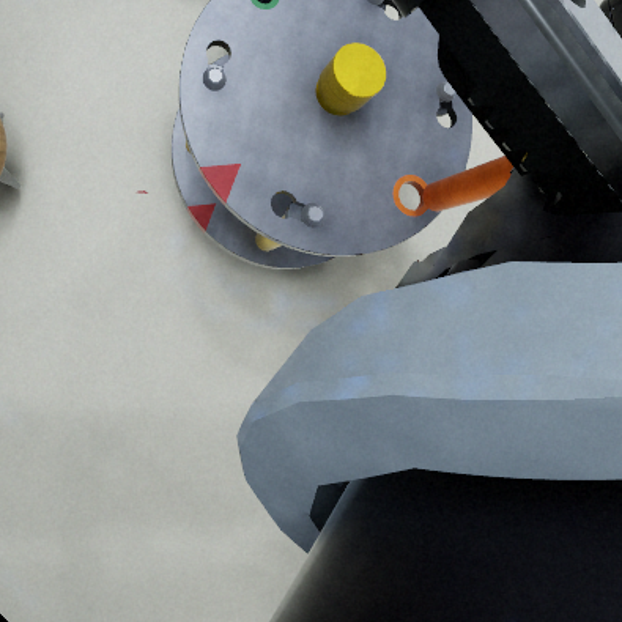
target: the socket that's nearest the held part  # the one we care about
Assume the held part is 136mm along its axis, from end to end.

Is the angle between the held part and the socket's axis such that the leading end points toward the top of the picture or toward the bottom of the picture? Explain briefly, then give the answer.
Leading end at (431, 198)
50 mm back along its center line: (498, 176)
If it were straight, that would be at (498, 171)
The difference has a component of 4.6 px toward the bottom of the picture
At about 2.98 px/mm, that's 4.6 / 2.98 = 1.5 mm
Its rear end leans asin(1.5 / 50) = 2° that way, so its leading end points toward the top of the picture
Answer: up

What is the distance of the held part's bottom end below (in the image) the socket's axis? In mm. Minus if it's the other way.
4.1

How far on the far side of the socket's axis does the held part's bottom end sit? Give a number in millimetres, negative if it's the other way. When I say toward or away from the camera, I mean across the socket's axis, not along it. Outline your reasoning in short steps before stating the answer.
Leading end at (431, 198), socket at (412, 195)
Gap along the axis ≈ 11.2 mm
Pushed straight in, it lands at (420, 202)
Its miss has a component of 4.2 px to the far side
Scale that way ≈ 2.06 px/mm
Offset = 4.2 / 2.06 = 2.0 mm
Answer: 2.0
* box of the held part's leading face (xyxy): [421, 186, 442, 210]
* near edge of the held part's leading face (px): (422, 202)
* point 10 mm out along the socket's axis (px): (422, 191)
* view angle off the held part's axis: 28°
